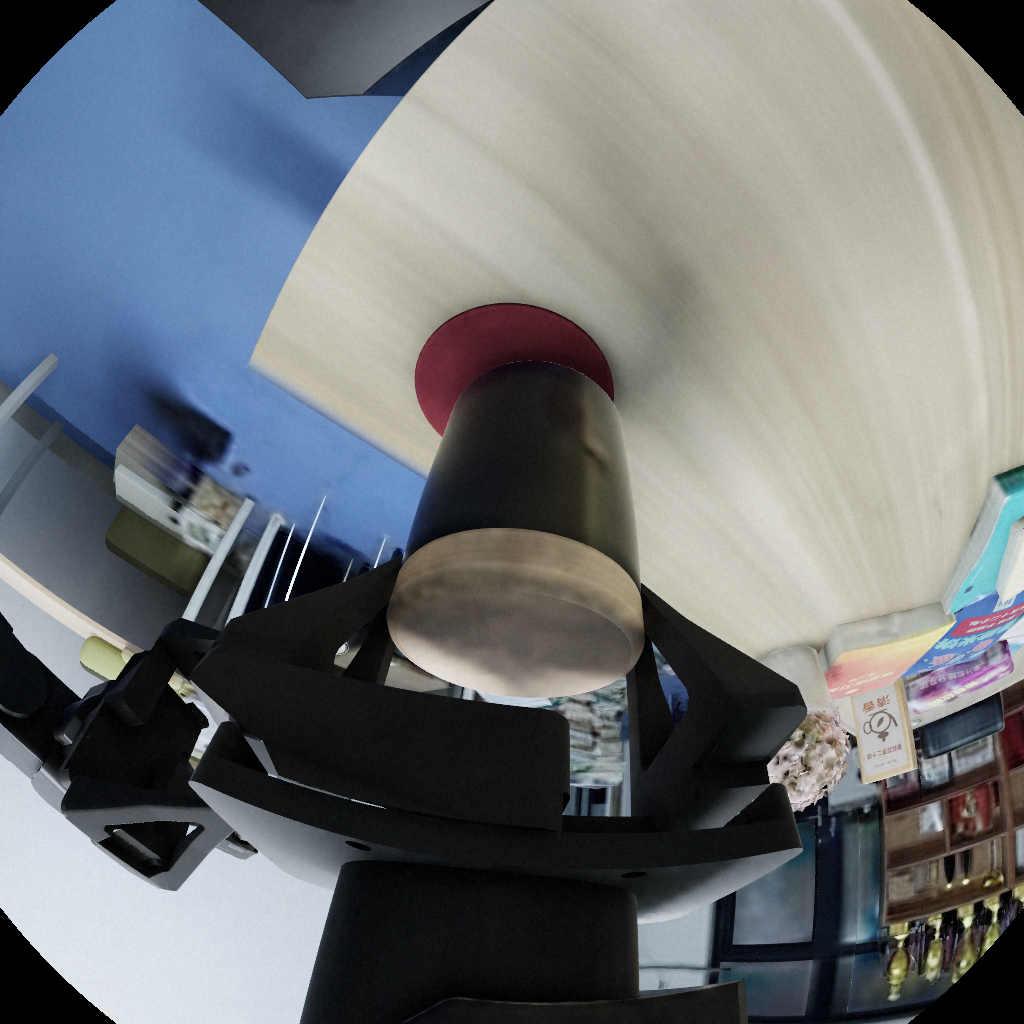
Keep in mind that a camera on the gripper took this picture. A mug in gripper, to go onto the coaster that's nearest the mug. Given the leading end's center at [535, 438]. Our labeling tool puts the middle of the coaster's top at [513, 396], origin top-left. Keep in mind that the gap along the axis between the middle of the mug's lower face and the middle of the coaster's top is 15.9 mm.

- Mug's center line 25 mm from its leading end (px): [532, 475]
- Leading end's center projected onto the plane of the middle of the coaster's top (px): [538, 417]
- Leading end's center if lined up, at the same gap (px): [509, 417]
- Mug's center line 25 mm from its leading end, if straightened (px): [531, 479]
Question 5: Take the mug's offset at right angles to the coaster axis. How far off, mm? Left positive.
-12.8 mm
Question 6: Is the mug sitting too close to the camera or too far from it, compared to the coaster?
Too far
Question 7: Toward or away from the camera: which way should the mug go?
Toward the camera
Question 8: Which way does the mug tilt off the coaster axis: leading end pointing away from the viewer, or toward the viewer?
Away
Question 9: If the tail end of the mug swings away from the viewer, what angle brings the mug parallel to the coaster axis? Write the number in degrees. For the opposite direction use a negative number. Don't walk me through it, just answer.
5
